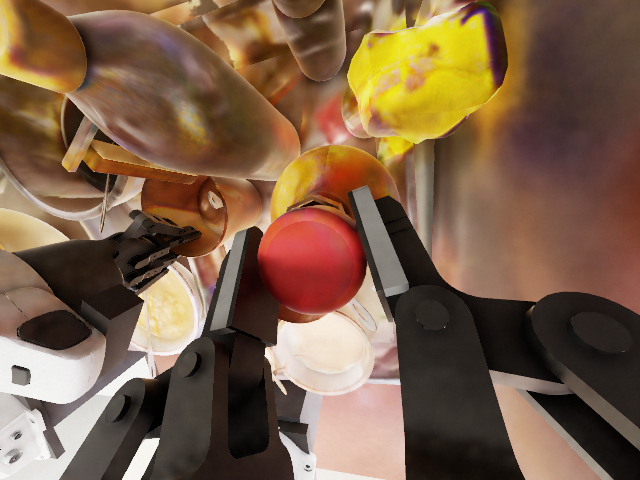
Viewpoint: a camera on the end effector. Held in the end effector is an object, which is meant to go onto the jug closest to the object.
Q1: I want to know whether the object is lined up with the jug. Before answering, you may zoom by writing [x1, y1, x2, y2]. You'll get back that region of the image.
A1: [240, 170, 430, 360]
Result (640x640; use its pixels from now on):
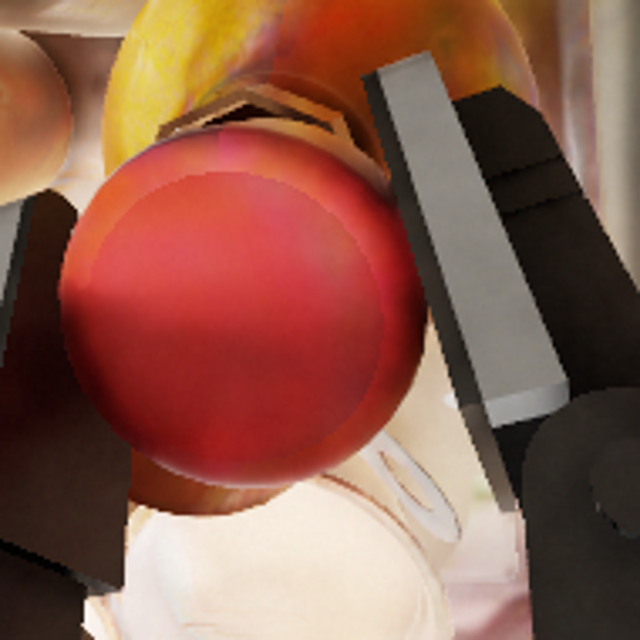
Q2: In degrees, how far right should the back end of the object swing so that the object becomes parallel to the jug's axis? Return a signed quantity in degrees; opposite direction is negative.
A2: -1
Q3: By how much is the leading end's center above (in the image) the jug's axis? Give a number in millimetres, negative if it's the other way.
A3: -6.0
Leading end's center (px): (269, 266)
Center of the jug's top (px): (246, 210)
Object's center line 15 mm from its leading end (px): (246, 301)
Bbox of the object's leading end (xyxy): [130, 118, 419, 403]
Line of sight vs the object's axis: 16°
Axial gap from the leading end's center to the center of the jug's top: 4.2 mm
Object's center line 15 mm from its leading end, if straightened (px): (243, 307)
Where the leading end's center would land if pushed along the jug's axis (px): (275, 257)
